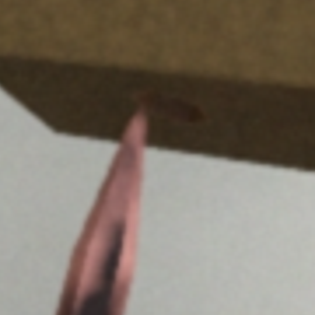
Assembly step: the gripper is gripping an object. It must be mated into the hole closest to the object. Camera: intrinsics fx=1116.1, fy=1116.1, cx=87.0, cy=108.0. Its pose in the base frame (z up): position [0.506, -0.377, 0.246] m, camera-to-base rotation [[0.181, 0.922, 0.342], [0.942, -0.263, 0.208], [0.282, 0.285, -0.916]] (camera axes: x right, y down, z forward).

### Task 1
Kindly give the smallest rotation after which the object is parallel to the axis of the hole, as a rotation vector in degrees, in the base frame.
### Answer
[6, 5, -1]
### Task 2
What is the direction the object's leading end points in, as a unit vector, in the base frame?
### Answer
[-0.63, 0.54, -0.55]
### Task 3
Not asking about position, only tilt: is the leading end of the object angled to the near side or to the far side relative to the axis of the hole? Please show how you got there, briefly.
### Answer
Leading end at (143, 101)
20 mm back along its center line: (103, 259)
If it were straight, that would be at (88, 259)
The difference has a component of 3.5 px to the near side
At about 1.6 px/mm, that's 3.5 / 1.6 = 2.2 mm
Its tail end leans asin(2.2 / 20) = 6° that way, so its leading end points to the far side
Answer: far side
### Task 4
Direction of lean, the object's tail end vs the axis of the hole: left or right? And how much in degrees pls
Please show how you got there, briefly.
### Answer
Leading end at (143, 101)
20 mm back along its center line: (103, 259)
If it were straight, that would be at (88, 259)
The difference has a component of 14.5 px right
At about 8.91 px/mm, that's 14.5 / 8.91 = 1.6 mm
Its tail end leans asin(1.6 / 20) = 5° that way, so its leading end points left
Answer: 5° right
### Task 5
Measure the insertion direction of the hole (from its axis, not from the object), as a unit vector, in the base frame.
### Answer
[-0.67, 0.61, -0.44]
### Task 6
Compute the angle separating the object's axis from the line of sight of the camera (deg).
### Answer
65
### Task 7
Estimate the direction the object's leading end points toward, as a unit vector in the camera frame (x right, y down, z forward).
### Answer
[0.24, -0.88, 0.41]
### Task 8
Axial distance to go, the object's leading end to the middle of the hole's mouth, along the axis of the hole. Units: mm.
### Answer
1.8 mm
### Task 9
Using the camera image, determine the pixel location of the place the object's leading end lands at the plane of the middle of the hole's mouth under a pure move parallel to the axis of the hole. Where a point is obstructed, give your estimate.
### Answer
(148, 88)
